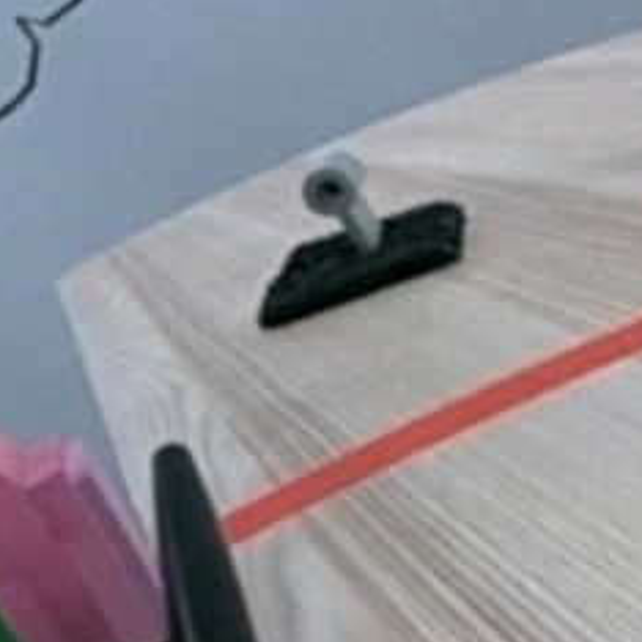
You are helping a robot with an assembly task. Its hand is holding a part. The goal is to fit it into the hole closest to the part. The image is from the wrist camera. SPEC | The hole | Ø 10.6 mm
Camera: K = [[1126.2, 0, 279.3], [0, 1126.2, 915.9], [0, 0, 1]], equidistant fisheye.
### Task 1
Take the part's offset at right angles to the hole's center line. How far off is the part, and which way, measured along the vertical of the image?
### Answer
6.3 mm toward the top
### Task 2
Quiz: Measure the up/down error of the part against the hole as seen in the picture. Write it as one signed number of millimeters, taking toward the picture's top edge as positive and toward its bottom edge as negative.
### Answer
+6.3 mm
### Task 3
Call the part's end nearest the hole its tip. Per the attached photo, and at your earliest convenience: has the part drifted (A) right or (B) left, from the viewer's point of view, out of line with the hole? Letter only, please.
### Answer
A
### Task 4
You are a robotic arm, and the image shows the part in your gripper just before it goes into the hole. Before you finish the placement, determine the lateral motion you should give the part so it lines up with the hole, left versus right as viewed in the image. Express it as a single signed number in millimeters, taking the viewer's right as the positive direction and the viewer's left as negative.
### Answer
-4.3 mm
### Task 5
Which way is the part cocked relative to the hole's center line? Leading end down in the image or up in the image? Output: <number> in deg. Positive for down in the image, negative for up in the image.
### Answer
-1
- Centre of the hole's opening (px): (328, 192)
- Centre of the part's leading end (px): (171, 455)
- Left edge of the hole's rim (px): (313, 192)
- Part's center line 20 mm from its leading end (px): (183, 510)
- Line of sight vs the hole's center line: 14°
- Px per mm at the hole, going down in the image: 2.6
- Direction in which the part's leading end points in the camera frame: [-0.17, -0.76, 0.63]
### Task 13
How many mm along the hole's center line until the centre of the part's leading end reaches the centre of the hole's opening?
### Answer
Hard to tell when looking along the axis: about 204 to 248 mm. A look from the side would settle it.
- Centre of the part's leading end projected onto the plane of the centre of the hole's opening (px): (340, 177)
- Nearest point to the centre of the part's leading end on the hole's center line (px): (149, 485)
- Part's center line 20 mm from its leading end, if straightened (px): (140, 509)
